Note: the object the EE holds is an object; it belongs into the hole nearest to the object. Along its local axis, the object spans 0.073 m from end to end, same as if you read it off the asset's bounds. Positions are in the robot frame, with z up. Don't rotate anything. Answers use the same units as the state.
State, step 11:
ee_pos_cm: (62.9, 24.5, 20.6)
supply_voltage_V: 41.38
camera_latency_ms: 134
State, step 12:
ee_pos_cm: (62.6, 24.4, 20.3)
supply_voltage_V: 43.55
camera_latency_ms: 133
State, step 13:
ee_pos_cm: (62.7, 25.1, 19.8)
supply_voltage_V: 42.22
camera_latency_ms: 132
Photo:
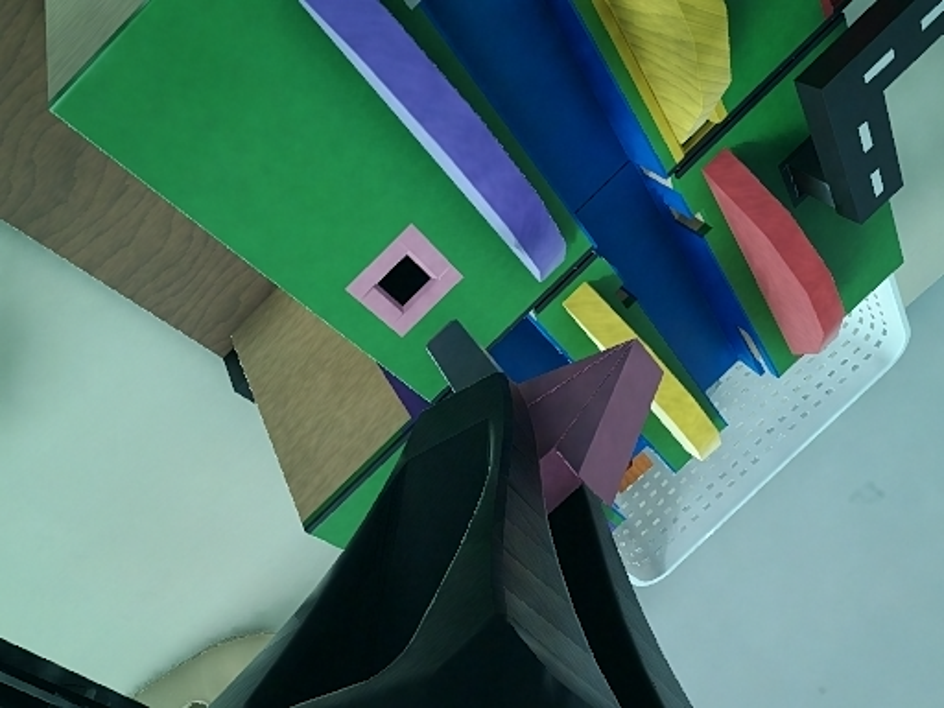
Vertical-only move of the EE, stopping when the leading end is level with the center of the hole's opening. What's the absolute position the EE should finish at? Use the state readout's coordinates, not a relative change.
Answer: (62.7, 25.1, 17.2)
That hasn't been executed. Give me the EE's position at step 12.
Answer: (62.6, 24.4, 20.3)
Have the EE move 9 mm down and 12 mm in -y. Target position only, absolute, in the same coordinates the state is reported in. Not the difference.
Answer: (62.7, 23.9, 18.9)
